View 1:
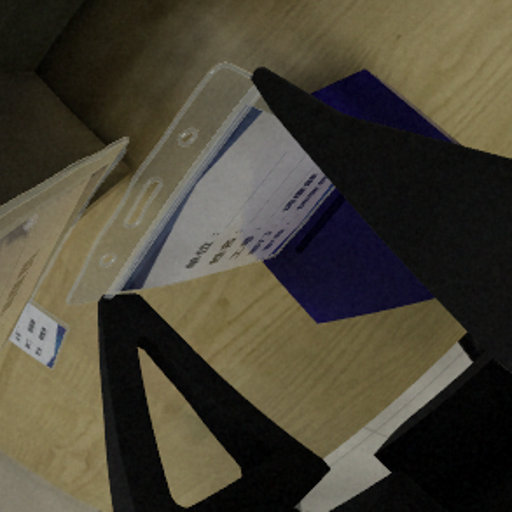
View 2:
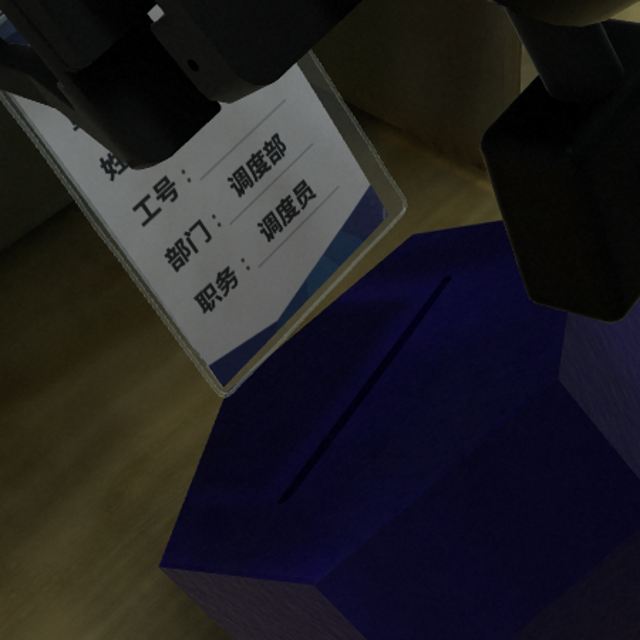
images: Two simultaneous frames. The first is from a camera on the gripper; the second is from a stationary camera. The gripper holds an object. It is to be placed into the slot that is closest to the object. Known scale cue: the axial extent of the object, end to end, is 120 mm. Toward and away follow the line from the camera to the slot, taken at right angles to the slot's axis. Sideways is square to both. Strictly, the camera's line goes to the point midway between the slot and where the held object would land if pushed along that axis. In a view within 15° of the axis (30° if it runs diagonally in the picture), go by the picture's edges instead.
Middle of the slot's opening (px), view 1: (339, 201)
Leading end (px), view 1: (323, 200)
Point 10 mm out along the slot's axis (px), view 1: (330, 202)
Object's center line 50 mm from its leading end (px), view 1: (272, 201)
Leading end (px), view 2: (321, 302)
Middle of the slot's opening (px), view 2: (369, 385)
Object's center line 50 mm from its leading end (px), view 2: (212, 138)
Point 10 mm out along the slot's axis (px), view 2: (345, 358)
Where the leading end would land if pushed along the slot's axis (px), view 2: (383, 373)
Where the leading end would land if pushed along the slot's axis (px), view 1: (346, 198)

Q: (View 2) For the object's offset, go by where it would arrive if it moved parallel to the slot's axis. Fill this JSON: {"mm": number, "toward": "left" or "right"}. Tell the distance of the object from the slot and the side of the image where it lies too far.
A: {"mm": 4.7, "toward": "right"}

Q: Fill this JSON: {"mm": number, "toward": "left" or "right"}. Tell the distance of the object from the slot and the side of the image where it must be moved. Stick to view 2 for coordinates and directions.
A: {"mm": 4.7, "toward": "left"}

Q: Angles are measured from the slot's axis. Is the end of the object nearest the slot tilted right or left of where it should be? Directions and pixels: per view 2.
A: left

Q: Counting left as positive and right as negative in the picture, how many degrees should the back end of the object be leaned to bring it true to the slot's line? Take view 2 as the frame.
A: 7°
